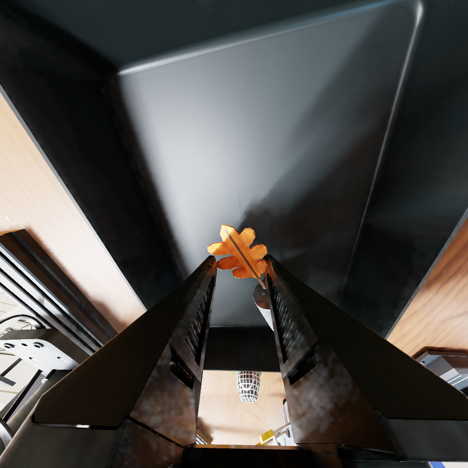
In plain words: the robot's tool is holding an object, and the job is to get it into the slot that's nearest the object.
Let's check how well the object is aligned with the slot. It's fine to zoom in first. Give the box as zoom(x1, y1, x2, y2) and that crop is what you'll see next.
zoom(220, 220, 320, 320)
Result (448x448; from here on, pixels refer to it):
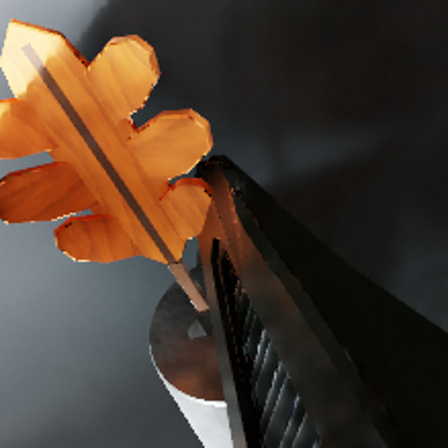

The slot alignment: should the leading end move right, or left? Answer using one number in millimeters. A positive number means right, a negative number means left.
2.4

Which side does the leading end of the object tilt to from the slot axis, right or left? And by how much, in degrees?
4 degrees right

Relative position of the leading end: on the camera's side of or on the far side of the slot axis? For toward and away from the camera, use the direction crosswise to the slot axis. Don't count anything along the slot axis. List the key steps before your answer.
Leading end at (204, 306), slot at (227, 320)
Gap along the axis ≈ 0.8 mm
Pushed straight in, it lands at (205, 309)
Its miss has a component of 20.0 px away from the camera
Scale that way ≈ 4.68 px/mm
Offset = 20.0 / 4.68 = 4.3 mm
Final answer: far side

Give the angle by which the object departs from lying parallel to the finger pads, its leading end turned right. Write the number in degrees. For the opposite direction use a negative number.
29

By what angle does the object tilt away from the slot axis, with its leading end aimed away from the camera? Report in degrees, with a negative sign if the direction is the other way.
2
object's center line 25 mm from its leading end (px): (141, 213)
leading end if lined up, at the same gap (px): (225, 317)
